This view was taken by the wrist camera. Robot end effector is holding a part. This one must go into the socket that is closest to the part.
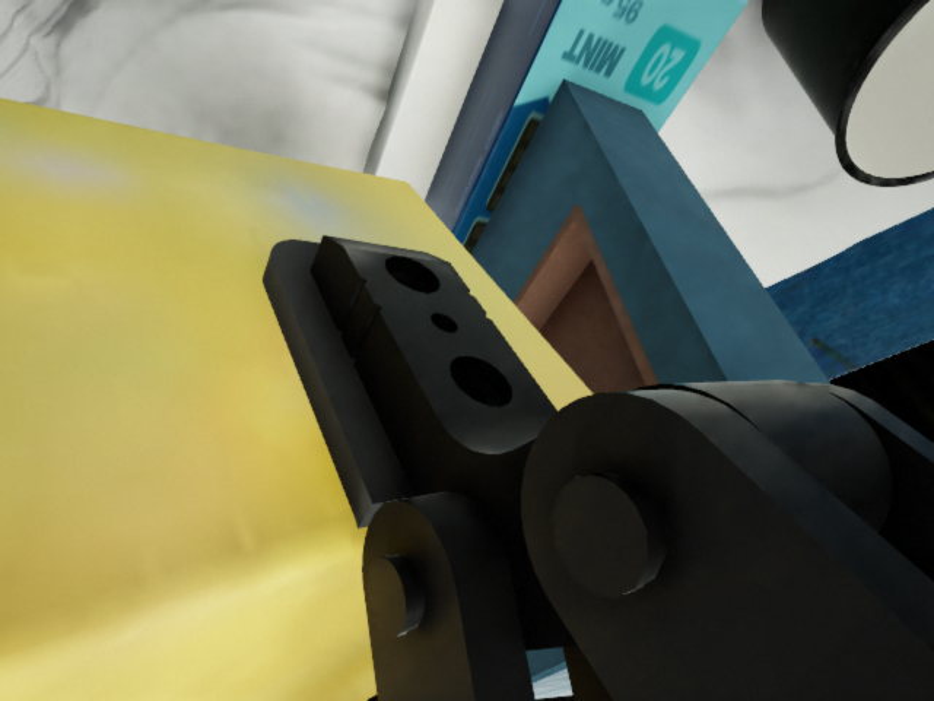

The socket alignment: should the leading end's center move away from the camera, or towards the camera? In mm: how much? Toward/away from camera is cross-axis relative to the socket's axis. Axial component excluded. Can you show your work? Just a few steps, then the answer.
Leading end at [422, 422], socket at [538, 410]
Gap along the axis ≈ 41.1 mm
Pushed straight in, it lands at [588, 440]
Its miss has a component of 52.1 px towards the camera
Scale that way ≈ 2.17 px/mm
Offset = 52.1 / 2.17 = 24.0 mm
So: 24.0 mm away
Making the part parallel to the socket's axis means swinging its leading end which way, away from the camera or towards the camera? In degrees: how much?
20° towards
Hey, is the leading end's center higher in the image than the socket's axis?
no
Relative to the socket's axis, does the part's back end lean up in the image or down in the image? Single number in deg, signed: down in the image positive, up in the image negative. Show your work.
Leading end at [422, 422]
50 mm back along its center line: [147, 469]
If it were straight, that would be at [146, 392]
The difference has a component of 67.9 px down in the image
At about 6.51 px/mm, that's 67.9 / 6.51 = 10.4 mm
Its back end leans asin(10.4 / 50) = 12° that way, so its leading end points up in the image
So: 12
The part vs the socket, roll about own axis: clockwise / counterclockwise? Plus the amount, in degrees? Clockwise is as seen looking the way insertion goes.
9° counterclockwise
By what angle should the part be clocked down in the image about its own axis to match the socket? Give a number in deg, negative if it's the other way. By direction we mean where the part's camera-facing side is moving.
9
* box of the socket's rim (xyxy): [467, 217, 681, 598]
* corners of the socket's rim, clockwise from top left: [575, 217], [681, 469], [503, 598], [467, 381]
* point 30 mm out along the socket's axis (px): [437, 397]
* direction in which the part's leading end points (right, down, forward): [0.73, -0.04, 0.68]
